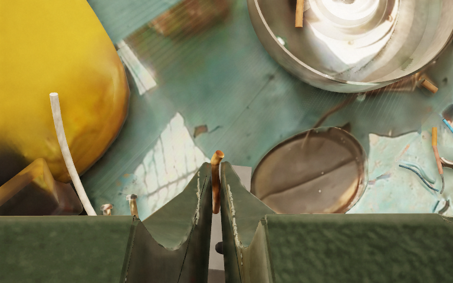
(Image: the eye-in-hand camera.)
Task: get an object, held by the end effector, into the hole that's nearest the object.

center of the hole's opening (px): (223, 247)
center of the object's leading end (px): (215, 211)
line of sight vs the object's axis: 40°
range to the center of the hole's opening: 18.6 cm
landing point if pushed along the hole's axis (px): (214, 242)
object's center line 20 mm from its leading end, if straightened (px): (216, 178)
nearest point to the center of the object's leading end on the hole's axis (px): (225, 216)
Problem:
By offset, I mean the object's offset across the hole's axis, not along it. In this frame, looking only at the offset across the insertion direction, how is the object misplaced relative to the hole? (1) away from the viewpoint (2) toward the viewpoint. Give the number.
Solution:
1
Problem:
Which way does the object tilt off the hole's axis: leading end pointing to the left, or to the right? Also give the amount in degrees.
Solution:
right, 1°
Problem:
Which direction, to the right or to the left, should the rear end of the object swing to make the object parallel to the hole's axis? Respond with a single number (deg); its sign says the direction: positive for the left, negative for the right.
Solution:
-1
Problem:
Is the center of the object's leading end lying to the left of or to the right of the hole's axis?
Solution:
left
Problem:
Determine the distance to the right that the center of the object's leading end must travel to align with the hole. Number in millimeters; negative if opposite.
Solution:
+4.2
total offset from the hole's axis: 4.9 mm
